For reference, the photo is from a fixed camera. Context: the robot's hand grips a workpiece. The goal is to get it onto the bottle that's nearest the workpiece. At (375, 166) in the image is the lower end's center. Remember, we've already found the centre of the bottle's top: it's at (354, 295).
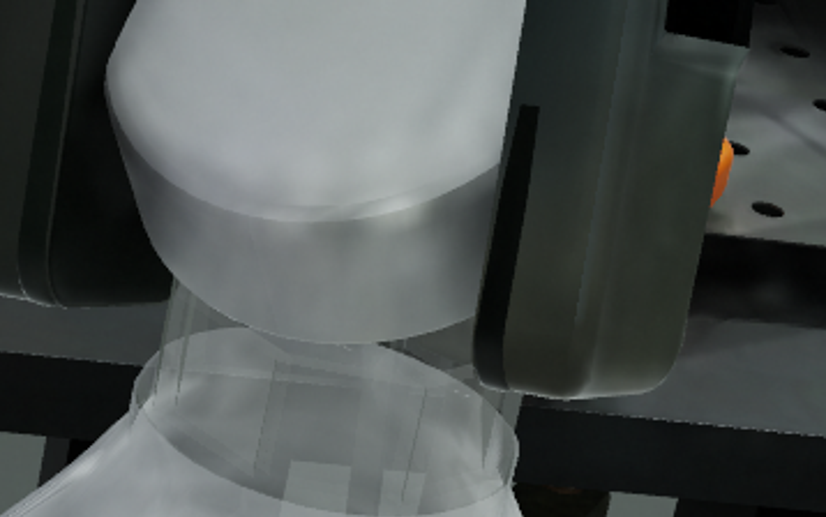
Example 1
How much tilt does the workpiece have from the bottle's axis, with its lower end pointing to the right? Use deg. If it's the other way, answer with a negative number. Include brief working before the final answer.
Lower end at (375, 166)
10 mm back along its center line: (348, 57)
If it were straight, that would be at (406, 19)
The difference has a component of 48.5 px to the left
At about 16.54 px/mm, that's 48.5 / 16.54 = 2.9 mm
Its back end leans asin(2.9 / 10) = 17° that way, so its lower end points to the right
=> 17
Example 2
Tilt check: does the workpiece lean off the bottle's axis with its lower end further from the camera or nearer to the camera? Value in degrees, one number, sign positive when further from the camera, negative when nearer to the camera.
27
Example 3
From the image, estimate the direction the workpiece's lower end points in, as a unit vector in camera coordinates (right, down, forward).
[0.09, 0.55, 0.83]
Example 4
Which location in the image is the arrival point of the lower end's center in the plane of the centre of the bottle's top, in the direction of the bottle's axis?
(348, 294)
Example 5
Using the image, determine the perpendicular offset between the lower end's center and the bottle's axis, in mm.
0.4 mm
